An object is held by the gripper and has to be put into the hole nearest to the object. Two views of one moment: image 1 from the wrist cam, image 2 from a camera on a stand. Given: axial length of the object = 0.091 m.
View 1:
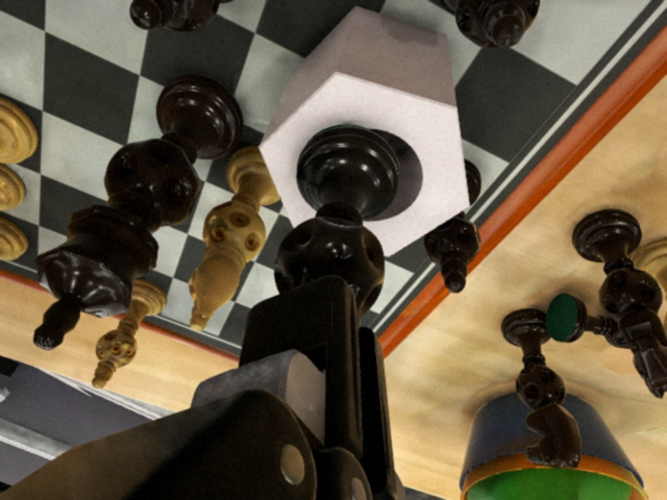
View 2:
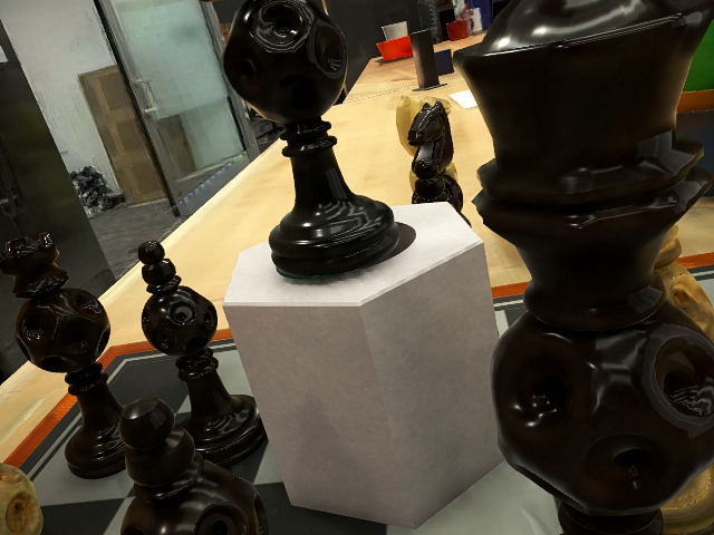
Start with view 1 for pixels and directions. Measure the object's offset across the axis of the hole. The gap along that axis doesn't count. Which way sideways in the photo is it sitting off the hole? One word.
left
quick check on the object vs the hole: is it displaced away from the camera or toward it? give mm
toward the camera, 3.3 mm
